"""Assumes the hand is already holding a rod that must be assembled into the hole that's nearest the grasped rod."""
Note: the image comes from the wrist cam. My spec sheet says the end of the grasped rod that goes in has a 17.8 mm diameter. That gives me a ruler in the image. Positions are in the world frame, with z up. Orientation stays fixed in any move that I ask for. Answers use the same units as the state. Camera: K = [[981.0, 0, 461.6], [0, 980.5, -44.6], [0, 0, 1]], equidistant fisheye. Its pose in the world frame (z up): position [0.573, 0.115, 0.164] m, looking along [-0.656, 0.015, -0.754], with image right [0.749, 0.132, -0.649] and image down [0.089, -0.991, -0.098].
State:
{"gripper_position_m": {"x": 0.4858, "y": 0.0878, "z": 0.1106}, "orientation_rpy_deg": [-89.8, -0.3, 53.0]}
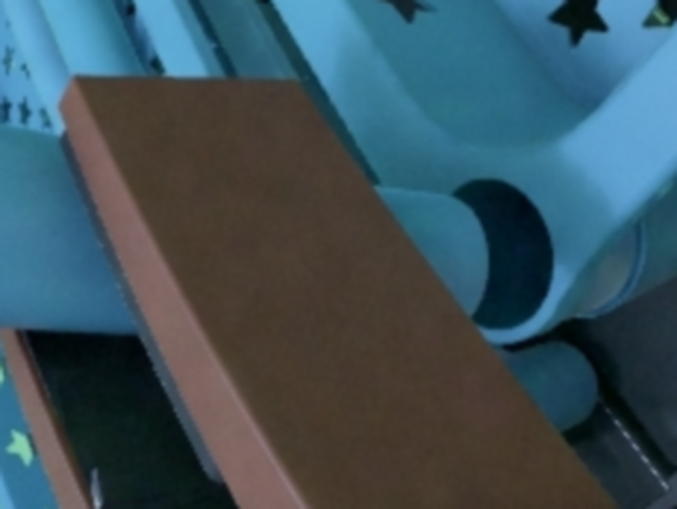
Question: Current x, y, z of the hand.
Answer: {"x": 0.4858, "y": 0.0878, "z": 0.1106}

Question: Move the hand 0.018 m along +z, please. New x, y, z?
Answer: {"x": 0.4858, "y": 0.0878, "z": 0.1286}

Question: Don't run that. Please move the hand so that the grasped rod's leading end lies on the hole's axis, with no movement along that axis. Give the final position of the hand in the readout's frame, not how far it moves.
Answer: {"x": 0.4894, "y": 0.0896, "z": 0.1106}
